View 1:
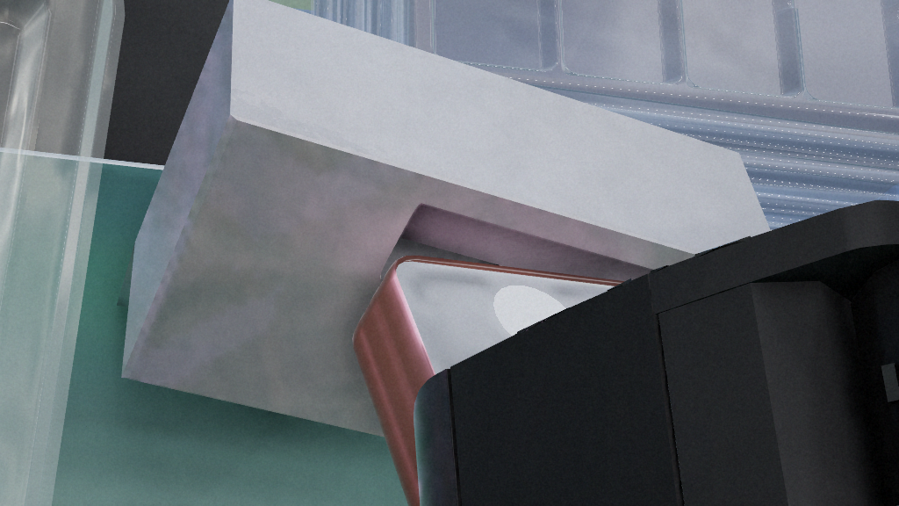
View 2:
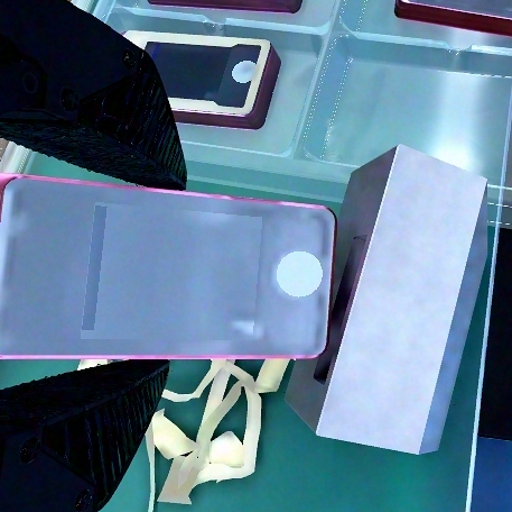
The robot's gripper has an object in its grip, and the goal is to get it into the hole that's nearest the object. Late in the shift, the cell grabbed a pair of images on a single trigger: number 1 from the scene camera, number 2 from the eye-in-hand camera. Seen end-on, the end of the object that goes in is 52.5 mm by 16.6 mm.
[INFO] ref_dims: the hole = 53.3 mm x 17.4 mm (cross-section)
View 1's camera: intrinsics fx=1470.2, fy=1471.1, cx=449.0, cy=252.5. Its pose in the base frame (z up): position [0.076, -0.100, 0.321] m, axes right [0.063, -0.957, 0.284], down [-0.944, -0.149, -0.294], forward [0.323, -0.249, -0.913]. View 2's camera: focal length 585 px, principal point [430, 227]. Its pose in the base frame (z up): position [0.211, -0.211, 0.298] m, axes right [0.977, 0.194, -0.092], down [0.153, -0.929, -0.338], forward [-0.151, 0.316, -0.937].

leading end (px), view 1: [502, 302]
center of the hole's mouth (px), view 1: [542, 281]
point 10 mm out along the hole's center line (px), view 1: [550, 322]
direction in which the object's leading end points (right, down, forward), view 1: [-0.30, -0.69, 0.66]
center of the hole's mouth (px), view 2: [339, 306]
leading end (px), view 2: [328, 281]
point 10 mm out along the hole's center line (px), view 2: [313, 299]
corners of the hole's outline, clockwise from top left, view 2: [353, 236], [367, 233], [324, 386], [312, 377]
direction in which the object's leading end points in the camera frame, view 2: [0.91, 0.09, 0.40]
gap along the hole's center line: 6.0 mm
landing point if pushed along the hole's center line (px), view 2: [344, 286]
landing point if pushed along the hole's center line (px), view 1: [497, 278]
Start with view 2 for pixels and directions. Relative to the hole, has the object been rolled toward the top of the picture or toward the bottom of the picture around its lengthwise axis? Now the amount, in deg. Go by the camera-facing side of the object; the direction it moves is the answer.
1 degree down
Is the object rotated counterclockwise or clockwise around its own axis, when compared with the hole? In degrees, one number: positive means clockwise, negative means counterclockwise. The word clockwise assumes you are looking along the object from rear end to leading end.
1
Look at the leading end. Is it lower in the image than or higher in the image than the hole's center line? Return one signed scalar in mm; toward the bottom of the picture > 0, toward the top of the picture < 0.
-7.4
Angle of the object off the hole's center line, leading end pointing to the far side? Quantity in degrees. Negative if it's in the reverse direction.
1
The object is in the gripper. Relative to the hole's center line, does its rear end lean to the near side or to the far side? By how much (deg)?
1 degree to the near side
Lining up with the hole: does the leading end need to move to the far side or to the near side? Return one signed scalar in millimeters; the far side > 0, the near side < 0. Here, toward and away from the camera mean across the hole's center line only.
-2.1
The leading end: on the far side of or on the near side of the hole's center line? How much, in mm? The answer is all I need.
2.1 mm to the far side
